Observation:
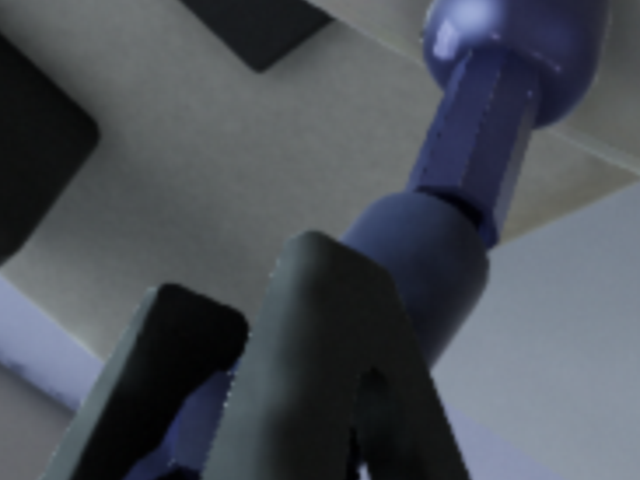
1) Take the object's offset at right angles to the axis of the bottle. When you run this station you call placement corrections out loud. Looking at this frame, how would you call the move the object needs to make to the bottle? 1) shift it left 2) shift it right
2
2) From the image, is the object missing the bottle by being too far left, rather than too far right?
Yes
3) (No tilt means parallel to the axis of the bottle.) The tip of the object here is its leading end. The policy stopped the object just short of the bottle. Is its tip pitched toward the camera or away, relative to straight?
Its tip is pitched away from the camera.
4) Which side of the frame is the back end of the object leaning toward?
Left
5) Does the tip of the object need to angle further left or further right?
Further left
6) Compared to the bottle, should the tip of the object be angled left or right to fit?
Left.
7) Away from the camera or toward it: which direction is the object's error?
Toward the camera.
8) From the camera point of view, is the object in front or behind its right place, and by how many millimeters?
In front, 2.4 mm
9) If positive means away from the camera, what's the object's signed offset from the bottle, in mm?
-2.4 mm
